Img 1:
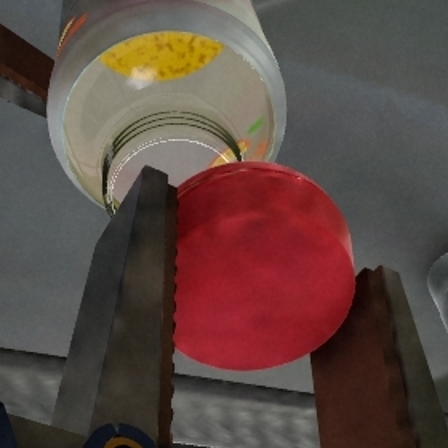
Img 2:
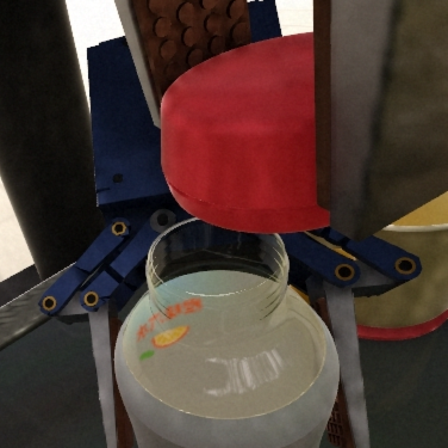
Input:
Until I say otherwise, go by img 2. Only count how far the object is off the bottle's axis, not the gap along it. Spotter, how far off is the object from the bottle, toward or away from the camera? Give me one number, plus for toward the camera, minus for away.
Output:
+3.3 mm

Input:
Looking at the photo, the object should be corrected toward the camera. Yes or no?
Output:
No

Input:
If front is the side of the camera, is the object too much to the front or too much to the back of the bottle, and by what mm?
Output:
Too much to the front, 3.3 mm.

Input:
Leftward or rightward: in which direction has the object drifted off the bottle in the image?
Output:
Rightward

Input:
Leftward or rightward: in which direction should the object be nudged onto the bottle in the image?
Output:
Leftward

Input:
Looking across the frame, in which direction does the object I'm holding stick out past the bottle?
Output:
To the right.
